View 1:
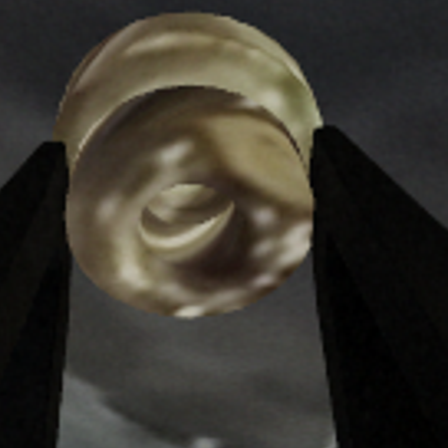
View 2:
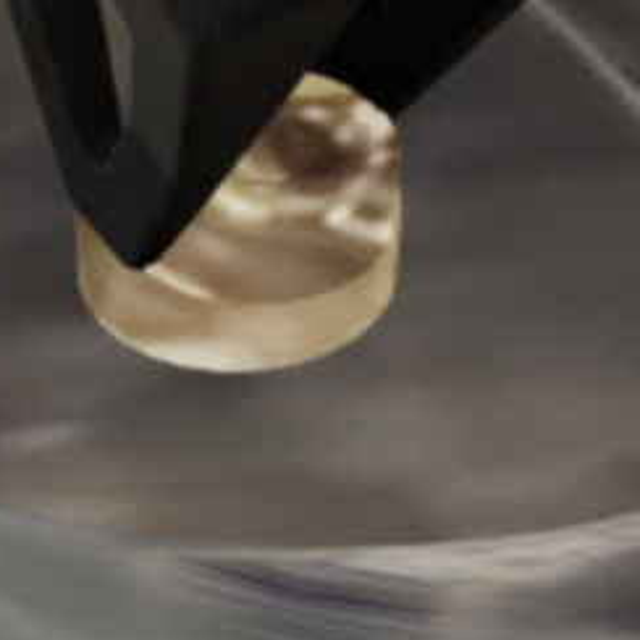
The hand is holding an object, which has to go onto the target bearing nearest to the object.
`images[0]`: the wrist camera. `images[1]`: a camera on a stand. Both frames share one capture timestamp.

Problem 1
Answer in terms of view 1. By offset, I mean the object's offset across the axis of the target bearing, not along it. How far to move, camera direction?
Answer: 3.7 mm toward the camera.

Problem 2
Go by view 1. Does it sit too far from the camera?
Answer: Yes.

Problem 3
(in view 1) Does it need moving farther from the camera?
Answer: No.
